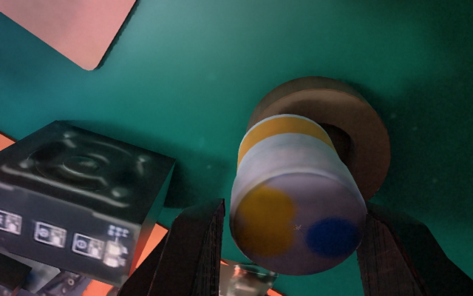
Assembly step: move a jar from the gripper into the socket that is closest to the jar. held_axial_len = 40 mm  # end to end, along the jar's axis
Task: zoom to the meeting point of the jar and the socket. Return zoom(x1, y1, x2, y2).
zoom(180, 0, 470, 290)
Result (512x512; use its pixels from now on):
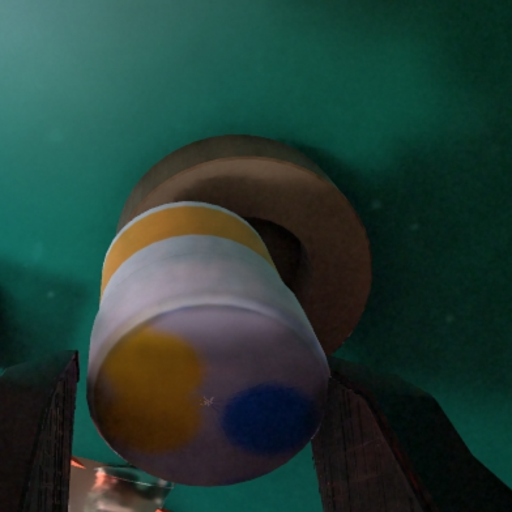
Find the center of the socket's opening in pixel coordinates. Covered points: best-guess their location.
(239, 283)
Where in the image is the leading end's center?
(185, 274)
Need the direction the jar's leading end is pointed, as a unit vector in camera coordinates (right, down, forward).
[0.06, -0.43, 0.90]
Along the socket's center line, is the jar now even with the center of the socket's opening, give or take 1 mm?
no
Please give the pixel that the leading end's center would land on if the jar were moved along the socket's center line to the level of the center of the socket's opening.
(181, 233)
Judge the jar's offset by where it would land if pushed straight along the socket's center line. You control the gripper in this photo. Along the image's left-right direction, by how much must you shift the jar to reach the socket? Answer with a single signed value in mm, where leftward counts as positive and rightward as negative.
-10.4 mm
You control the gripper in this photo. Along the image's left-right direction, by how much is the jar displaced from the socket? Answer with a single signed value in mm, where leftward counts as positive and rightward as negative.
+10.4 mm
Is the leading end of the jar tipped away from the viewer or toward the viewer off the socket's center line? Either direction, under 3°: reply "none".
none
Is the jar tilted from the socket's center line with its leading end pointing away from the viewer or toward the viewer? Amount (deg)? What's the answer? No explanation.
toward, 2°
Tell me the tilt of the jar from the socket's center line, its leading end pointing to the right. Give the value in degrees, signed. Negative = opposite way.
-1
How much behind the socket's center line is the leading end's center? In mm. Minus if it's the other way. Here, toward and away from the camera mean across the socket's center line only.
-14.4
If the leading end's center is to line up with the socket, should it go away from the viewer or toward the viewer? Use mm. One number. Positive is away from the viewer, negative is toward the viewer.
14.4
